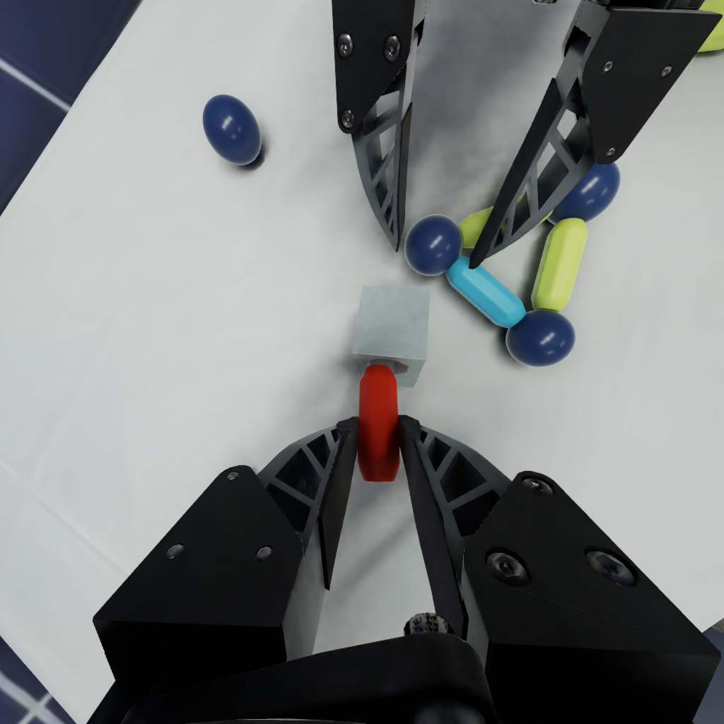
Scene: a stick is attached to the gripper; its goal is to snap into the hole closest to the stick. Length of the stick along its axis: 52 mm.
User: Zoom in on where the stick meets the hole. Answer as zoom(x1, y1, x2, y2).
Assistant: zoom(310, 340, 480, 510)
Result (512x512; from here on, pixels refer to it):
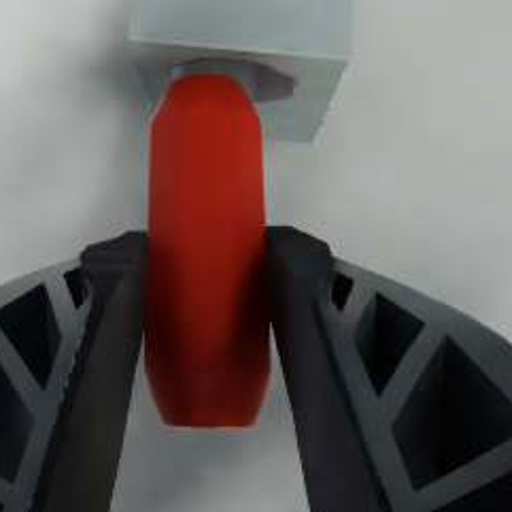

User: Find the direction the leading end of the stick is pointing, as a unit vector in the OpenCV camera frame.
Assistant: [0.02, -0.90, 0.43]

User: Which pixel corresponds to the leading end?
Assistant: (205, 88)

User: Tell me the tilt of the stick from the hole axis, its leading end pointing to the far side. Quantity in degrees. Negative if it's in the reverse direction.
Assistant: 6

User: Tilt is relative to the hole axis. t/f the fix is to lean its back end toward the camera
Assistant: false

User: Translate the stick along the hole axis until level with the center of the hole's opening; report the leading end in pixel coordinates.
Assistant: (206, 79)

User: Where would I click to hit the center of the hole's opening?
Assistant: (232, 82)

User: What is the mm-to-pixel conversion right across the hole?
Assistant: 5.9

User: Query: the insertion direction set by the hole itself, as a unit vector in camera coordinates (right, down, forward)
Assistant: [0.13, -0.94, 0.33]

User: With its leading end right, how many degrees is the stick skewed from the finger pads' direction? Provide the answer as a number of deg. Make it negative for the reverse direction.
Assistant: 0

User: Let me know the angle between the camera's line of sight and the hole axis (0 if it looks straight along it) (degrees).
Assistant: 72

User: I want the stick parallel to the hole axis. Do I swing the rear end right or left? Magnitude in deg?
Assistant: 7° left

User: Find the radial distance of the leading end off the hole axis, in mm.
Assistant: 4.5
